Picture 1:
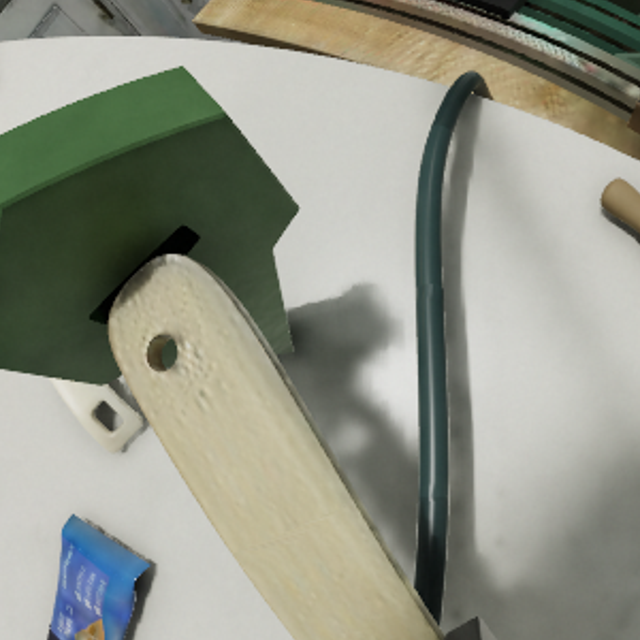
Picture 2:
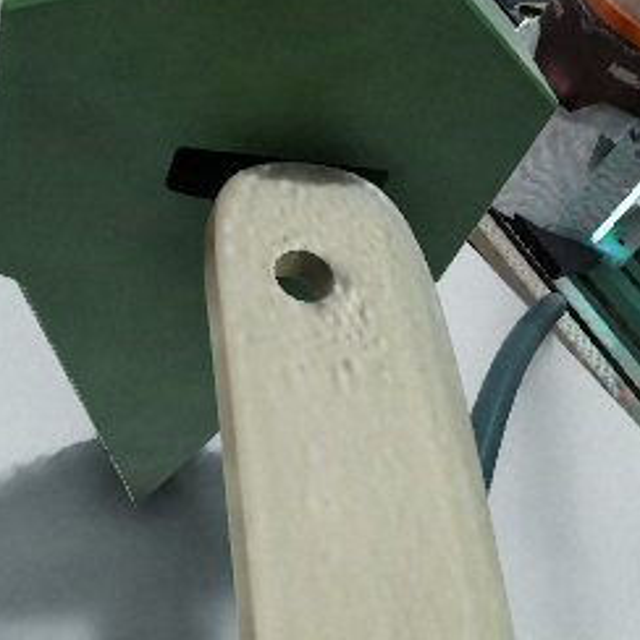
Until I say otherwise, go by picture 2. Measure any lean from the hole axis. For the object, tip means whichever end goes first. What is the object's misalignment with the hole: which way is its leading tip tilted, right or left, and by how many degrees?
Right, 4.6 degrees

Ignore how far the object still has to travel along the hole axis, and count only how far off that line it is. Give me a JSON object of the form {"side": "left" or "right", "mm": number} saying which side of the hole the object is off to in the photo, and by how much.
{"side": "right", "mm": 3.1}

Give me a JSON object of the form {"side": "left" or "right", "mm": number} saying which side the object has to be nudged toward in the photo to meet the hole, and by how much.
{"side": "left", "mm": 3.1}

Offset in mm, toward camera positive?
2.6 mm

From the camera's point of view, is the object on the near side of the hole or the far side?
The near side.

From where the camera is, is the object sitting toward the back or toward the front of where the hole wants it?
front

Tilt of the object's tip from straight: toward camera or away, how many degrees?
Toward, 4.2°

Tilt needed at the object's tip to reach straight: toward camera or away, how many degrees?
Away, 4.2°

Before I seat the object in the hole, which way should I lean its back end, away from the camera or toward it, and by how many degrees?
Toward the camera, by 4.2 degrees.
